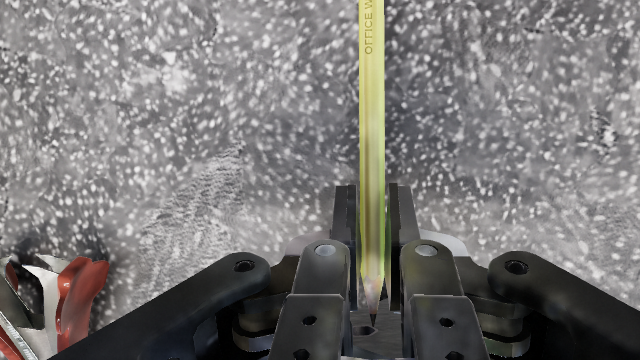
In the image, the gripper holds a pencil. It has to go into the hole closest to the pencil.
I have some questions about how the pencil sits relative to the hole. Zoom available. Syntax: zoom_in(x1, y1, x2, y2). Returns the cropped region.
zoom_in(320, 200, 470, 350)
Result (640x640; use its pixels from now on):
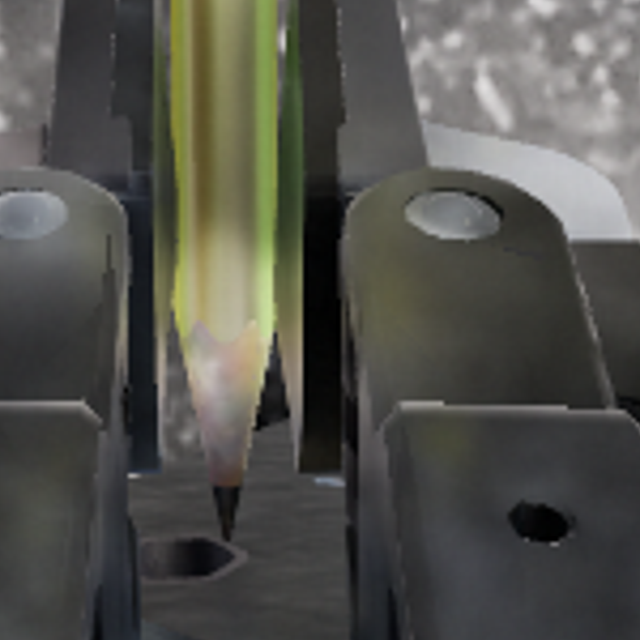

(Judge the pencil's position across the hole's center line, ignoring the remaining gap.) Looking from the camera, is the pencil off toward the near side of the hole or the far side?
Far side

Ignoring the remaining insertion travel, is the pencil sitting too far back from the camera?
Yes.

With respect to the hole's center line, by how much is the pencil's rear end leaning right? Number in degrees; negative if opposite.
3

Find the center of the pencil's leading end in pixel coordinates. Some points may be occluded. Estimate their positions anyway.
(226, 540)

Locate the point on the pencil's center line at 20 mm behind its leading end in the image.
(225, 278)

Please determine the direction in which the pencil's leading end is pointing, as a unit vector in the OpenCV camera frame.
[0.01, 1.00, 0.07]

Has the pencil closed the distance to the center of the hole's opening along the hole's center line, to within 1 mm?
Yes

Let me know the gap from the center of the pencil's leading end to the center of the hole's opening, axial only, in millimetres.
0.1

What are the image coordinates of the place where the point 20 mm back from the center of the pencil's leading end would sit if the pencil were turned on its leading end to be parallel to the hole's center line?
(209, 278)

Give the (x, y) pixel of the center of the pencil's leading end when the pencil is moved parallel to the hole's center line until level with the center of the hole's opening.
(226, 541)
